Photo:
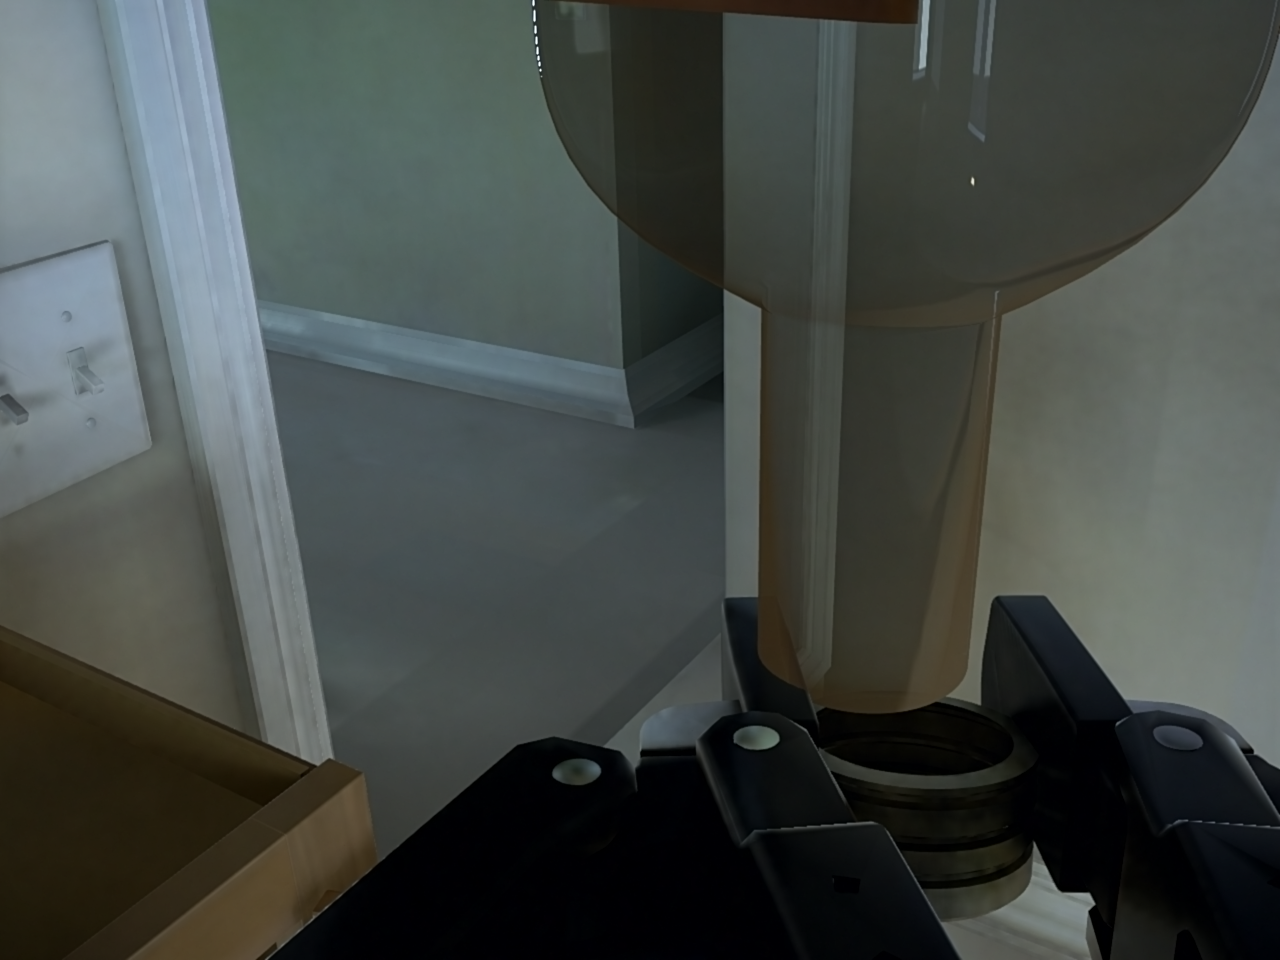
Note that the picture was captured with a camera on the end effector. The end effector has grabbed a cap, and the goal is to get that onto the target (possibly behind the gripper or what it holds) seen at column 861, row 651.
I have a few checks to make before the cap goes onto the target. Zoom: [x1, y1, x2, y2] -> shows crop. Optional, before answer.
[660, 450, 1170, 960]
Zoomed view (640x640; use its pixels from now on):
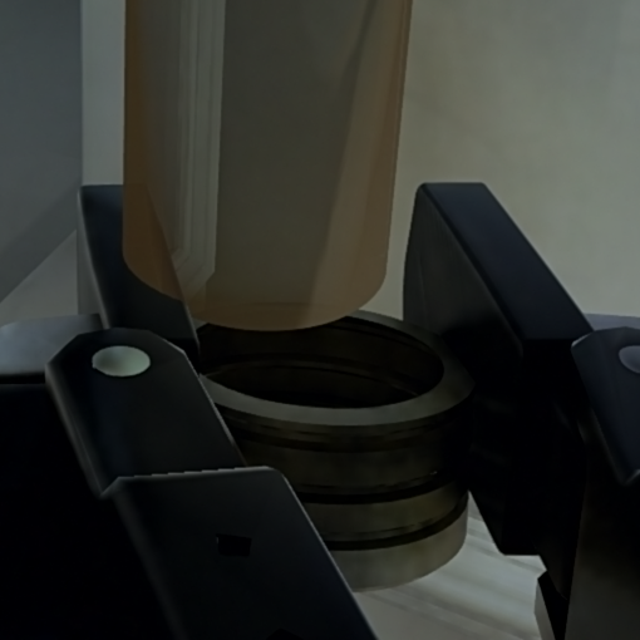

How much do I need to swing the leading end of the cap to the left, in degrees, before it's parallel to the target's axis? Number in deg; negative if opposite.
-1.2

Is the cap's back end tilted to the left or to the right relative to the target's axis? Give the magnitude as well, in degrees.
1.2° right

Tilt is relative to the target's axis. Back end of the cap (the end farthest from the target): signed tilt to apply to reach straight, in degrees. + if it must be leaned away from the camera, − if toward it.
14.8°

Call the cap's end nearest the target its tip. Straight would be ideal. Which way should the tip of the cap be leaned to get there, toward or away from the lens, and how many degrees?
Toward the lens, 14.8°

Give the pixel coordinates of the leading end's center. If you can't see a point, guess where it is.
[311, 355]

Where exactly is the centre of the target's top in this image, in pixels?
[252, 253]

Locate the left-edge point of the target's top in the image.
[121, 241]

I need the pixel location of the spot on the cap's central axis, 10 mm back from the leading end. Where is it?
[307, 451]

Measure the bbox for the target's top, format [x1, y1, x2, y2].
[122, 186, 387, 330]

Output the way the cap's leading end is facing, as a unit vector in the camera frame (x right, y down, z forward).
[0.00, -0.98, -0.19]

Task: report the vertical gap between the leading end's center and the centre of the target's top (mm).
10.9

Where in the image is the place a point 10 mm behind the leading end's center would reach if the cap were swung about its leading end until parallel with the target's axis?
[305, 436]

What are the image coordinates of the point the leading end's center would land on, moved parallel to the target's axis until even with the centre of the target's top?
[318, 261]

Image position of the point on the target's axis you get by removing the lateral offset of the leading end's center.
[247, 346]
